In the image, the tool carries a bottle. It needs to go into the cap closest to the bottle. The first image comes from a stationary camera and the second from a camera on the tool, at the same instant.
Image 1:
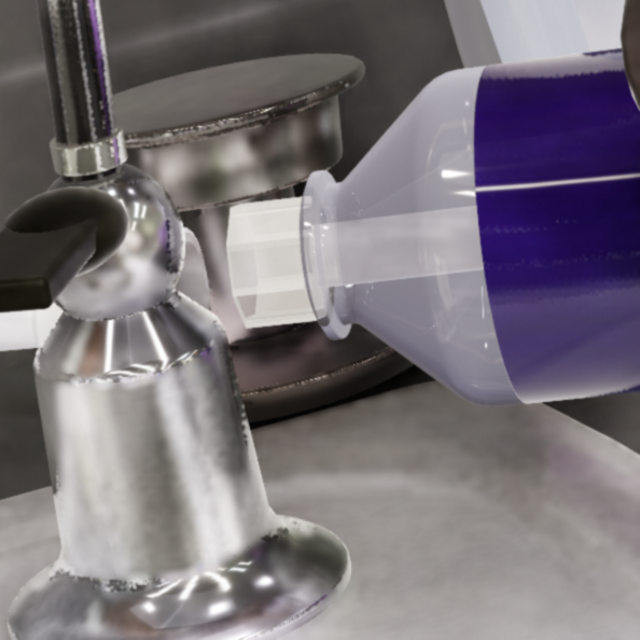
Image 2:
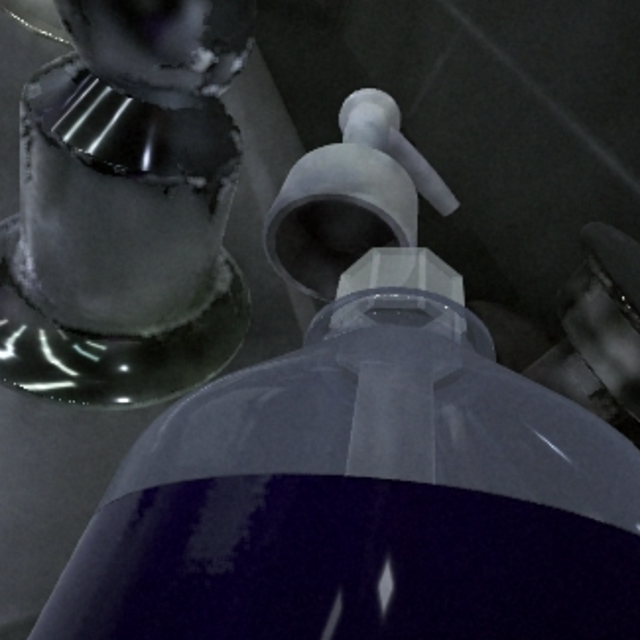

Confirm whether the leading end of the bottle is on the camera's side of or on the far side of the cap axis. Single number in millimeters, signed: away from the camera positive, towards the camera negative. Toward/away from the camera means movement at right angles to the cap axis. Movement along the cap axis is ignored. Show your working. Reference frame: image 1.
Image 1: leading end at [243, 265], cap at [192, 311]
Image 2: leading end at [400, 294], cap at [337, 253]
Let g be the gap along the axis, d the offset away from image 1's camera, and s the offset downward in image 1
s ≈ -6.1 mm
In image 1 it looks 7.7 mm out along the axis: 0.97 g + 0.24 d = 7.7
In image 2 it looks 10.5 mm across the axis (right is positive): 0.85 d - 0.53 s = 10.5
Solving: g = 5.8 mm, d = 8.5 mm
Answer: 8.5
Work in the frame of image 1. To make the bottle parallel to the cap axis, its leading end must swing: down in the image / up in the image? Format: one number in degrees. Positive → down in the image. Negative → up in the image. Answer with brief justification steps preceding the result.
Leading end at [243, 265]
30 mm back along its center line: [450, 242]
If it were straight, that would be at [452, 251]
The difference has a component of 9.5 px up in the image
At about 7.14 px/mm, that's 9.5 / 7.14 = 1.3 mm
Its back end leans asin(1.3 / 30) = 2° that way, so its leading end points down in the image
Answer: -2
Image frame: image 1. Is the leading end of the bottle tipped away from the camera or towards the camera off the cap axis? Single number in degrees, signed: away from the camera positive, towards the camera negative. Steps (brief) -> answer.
If it were straight, the bottle would be seen about 77° from end-on
It's seen about 76° from end-on
Its back end leans 77 - 76 = 1° towards the camera, so its leading end points away from the camera
Answer: 1
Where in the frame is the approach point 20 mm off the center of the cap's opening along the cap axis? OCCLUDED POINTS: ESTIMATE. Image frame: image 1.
[331, 303]
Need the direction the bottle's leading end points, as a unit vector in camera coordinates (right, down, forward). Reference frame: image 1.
[-0.95, 0.11, 0.28]
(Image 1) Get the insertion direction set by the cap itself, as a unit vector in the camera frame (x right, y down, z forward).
[-0.96, 0.06, 0.27]
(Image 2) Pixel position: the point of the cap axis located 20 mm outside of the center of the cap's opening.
[311, 357]
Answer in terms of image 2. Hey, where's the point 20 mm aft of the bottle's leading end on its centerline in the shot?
[393, 412]
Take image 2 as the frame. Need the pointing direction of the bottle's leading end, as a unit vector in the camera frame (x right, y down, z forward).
[0.10, -0.67, 0.74]
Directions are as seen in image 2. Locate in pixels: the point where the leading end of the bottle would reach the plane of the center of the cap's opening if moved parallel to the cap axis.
[403, 267]
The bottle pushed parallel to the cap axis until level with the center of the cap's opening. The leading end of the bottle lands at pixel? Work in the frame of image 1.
[203, 268]
